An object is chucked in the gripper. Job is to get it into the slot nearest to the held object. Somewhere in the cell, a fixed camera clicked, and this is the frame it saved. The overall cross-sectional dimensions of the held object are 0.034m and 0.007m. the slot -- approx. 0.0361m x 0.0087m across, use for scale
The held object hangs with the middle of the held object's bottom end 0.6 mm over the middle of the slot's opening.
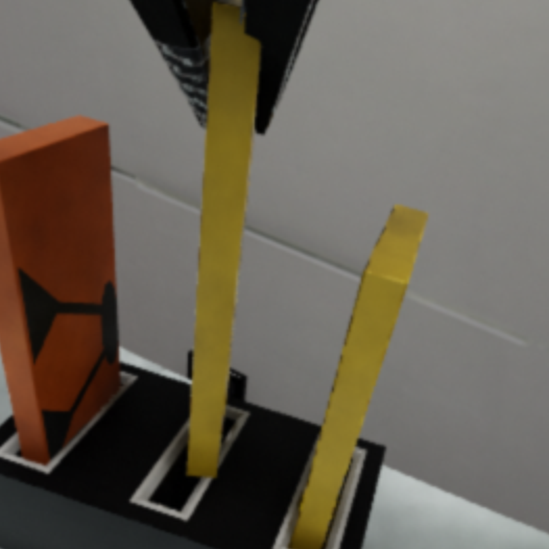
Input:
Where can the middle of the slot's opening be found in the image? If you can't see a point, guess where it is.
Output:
x=196, y=452
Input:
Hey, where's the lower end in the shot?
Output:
x=208, y=431
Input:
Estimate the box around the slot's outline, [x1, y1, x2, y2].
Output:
[141, 403, 241, 512]
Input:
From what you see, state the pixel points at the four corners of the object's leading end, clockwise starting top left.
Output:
x=202, y=390, x=227, y=393, x=216, y=479, x=186, y=476
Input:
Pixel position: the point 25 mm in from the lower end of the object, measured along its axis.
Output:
x=215, y=351
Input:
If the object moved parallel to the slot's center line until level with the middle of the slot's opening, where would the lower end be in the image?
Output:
x=208, y=432
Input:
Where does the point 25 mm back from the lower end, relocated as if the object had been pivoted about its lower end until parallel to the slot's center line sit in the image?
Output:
x=215, y=352
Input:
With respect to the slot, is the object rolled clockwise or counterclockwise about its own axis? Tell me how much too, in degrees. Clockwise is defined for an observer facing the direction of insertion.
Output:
17° counterclockwise
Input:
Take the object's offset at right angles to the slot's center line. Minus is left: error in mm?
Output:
3 mm
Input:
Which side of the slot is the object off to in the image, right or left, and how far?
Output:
Right, 3 mm
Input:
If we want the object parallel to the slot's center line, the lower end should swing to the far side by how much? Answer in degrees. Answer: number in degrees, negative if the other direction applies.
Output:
1
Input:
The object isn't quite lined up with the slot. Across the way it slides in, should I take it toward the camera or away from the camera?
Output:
toward
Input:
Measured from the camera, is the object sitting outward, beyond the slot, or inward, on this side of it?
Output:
Outward
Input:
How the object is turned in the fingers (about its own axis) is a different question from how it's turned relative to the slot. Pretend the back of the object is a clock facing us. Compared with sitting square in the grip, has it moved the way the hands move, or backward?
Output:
It has moved backward, 13°.
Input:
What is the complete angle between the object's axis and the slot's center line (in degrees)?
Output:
1
